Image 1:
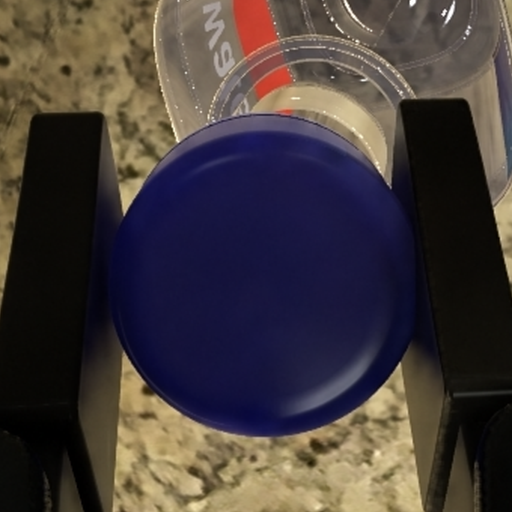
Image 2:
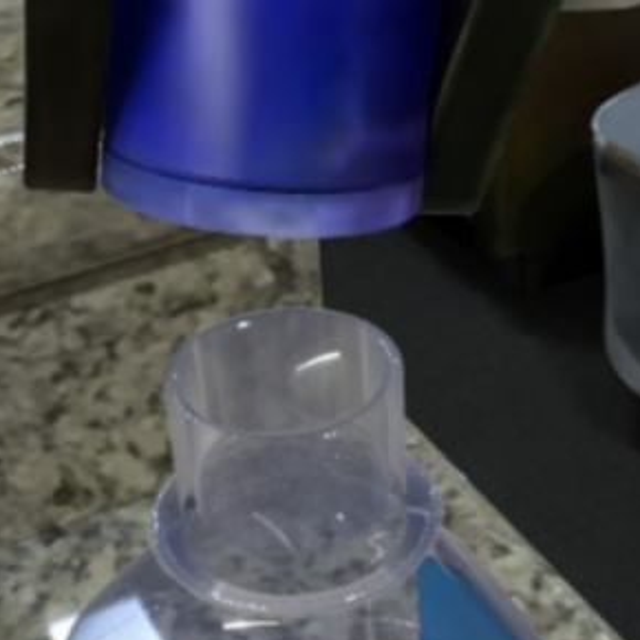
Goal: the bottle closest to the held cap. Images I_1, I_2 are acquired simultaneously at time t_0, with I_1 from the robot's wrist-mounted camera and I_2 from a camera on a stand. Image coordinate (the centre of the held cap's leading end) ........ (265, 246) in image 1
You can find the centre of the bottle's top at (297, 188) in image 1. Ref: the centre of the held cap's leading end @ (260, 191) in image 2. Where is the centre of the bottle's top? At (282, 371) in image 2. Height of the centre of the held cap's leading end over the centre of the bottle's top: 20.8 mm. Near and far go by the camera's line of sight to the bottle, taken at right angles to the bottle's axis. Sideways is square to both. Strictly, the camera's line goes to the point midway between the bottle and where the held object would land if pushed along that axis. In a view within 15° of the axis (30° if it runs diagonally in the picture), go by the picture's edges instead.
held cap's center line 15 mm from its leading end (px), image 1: (266, 274)
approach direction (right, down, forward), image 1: [0.12, -0.36, 0.93]
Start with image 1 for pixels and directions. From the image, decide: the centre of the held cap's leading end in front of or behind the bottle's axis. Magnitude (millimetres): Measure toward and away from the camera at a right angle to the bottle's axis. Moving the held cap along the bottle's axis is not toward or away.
0.1 mm in front
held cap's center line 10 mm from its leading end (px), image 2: (269, 85)
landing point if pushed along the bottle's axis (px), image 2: (276, 370)
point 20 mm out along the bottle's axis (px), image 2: (267, 199)
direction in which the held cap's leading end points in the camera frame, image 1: [-0.06, -0.17, 0.98]
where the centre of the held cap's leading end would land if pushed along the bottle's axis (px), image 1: (292, 186)
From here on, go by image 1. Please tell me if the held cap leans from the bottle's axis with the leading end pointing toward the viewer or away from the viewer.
away
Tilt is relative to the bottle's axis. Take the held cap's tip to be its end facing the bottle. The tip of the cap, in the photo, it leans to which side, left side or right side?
left
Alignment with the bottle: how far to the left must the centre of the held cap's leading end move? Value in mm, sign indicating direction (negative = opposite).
-0.6
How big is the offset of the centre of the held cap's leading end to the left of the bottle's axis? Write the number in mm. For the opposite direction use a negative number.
0.6
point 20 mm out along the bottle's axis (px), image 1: (272, 246)
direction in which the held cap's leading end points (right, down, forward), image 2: [-0.07, 0.90, 0.44]
